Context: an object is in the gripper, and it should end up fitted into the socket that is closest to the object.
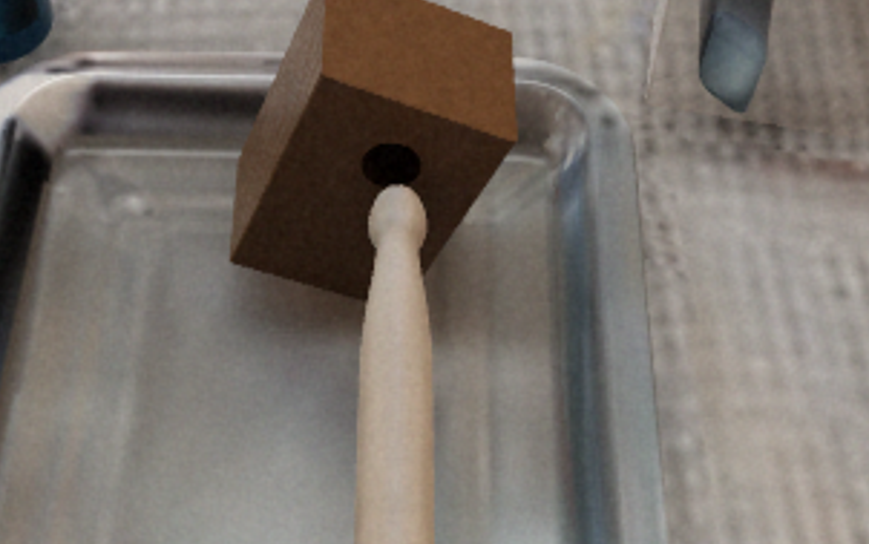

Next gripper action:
Tilt the object's rear end 5.9 deg away from the camera, pivoting on its leading end. Move the object 2 mm left. Then push it straight in.
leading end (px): (398,193)
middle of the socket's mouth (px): (391,165)
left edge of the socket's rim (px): (360,165)
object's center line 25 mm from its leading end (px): (397,267)
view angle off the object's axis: 40.4 deg
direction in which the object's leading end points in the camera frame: [0.00, -0.83, 0.56]
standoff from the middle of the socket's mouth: 8 mm
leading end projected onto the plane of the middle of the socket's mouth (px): (398,166)
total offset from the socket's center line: 2 mm
